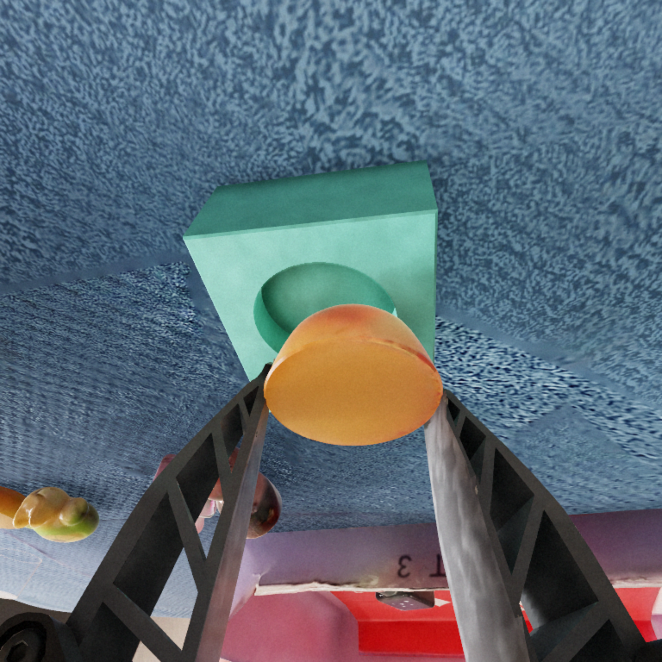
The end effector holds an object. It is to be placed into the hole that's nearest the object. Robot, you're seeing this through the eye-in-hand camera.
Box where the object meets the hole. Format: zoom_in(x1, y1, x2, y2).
zoom_in(180, 190, 530, 540)
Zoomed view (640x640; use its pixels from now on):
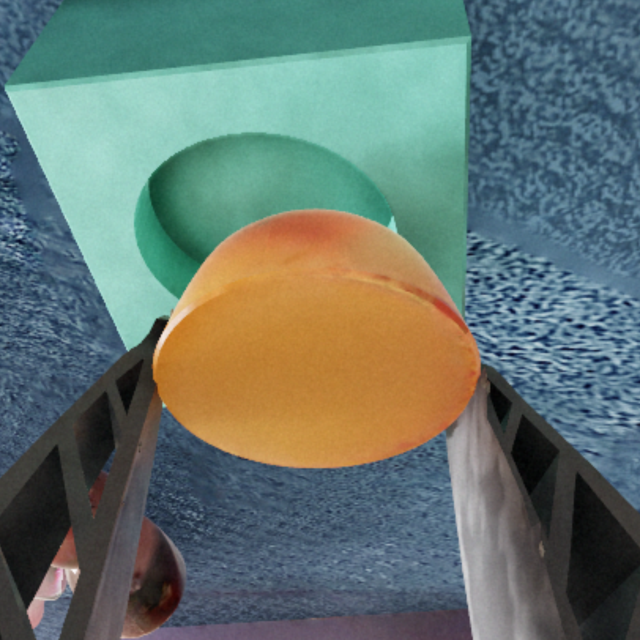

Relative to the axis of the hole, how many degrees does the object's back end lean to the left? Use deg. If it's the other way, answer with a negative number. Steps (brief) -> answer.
Leading end at [313, 288]
10 mm back along its center line: [314, 344]
If it were straight, that would be at [309, 343]
The difference has a component of 4.8 px to the right
At about 7.73 px/mm, that's 4.8 / 7.73 = 0.6 mm
Its back end leans asin(0.6 / 10) = 3° that way, so its leading end points to the left
Final answer: -3

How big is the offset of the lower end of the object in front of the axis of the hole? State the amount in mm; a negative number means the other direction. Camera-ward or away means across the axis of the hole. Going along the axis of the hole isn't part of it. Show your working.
Leading end at [313, 288], hole at [264, 243]
Gap along the axis ≈ 7.4 mm
Pushed straight in, it lands at [315, 252]
Its miss has a component of 3.3 px away from the viewer
Scale that way ≈ 5.0 px/mm
Offset = 3.3 / 5.0 = 0.7 mm
Final answer: -0.7

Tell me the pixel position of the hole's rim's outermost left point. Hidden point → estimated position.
[134, 229]

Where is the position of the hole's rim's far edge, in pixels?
[258, 328]

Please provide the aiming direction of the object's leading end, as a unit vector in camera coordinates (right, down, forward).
[0.02, -0.70, 0.72]
